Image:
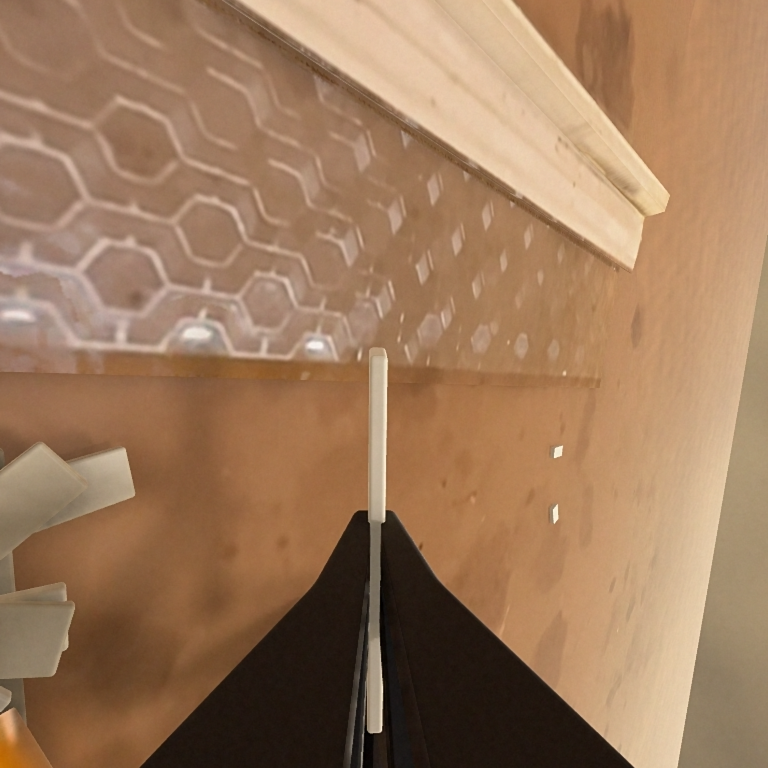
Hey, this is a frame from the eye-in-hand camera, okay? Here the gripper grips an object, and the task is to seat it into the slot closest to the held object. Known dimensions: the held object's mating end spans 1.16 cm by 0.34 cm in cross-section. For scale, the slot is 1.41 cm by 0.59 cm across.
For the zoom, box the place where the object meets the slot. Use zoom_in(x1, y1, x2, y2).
zoom_in(220, 448, 540, 768)
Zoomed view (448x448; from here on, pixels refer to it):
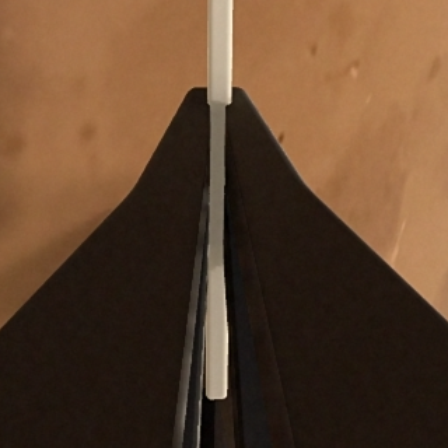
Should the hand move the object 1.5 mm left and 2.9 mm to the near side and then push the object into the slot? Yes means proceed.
No. Swing the object's back end 2.7° to the far side, pivoting on its leading end. Turn it 10.3° counterclockwise, as seen from its back end. Then make that move, and slide it straight in.
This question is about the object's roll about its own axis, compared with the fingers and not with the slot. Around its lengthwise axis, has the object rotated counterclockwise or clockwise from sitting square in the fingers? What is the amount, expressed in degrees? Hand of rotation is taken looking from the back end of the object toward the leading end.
0.1° counterclockwise
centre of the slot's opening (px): (205, 424)
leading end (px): (215, 370)
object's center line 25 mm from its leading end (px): (217, 241)
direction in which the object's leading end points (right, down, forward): [-0.01, 0.98, 0.22]
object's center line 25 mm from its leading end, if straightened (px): (218, 236)
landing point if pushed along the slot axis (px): (215, 409)
